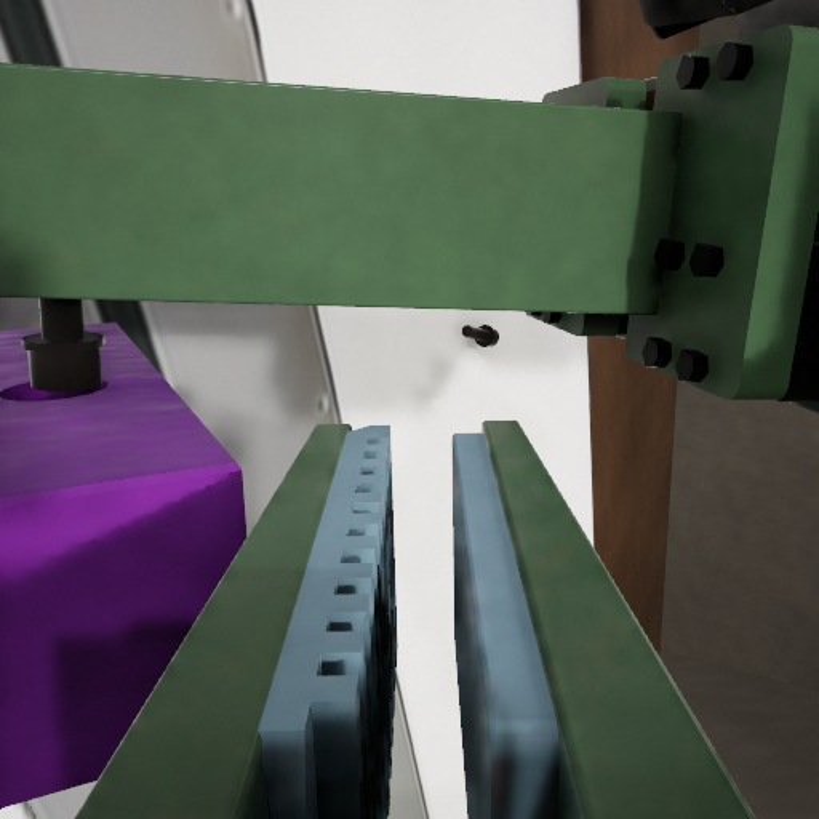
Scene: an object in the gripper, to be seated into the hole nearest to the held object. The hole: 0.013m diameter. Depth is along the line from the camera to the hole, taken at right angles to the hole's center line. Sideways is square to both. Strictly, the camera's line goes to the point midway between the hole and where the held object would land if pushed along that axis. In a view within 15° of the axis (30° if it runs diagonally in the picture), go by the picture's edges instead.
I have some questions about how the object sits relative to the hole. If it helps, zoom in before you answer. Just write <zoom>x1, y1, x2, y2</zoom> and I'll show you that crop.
<zoom>0, 230, 230, 460</zoom>
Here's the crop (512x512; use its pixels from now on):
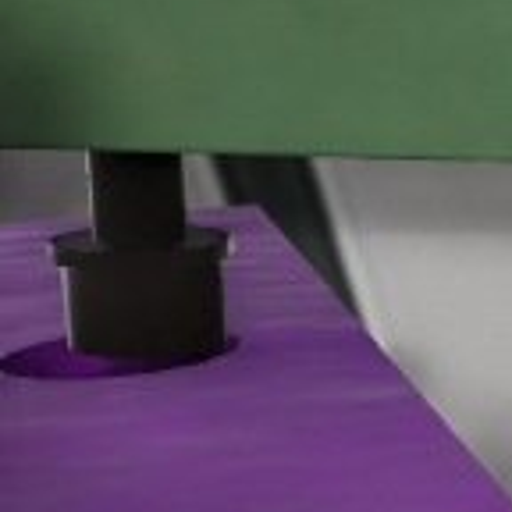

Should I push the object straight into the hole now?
No. Tilt the object's tail end 2.7° to the left, pivoting on its leading end. Shift the object 1.5 mm to the left. Then guide it straight in.

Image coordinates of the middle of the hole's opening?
(121, 352)

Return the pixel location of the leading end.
(149, 341)

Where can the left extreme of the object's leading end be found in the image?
(68, 346)

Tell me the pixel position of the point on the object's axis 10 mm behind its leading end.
(136, 166)

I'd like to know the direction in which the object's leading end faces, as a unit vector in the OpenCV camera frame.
[-0.03, 0.97, 0.25]

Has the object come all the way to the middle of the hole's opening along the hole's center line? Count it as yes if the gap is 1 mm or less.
Yes

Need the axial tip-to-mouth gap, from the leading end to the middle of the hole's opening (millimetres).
0.5

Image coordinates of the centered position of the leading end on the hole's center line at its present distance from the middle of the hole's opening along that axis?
(120, 343)

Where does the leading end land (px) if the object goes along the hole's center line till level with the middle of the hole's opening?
(150, 350)

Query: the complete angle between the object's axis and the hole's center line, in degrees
2.9
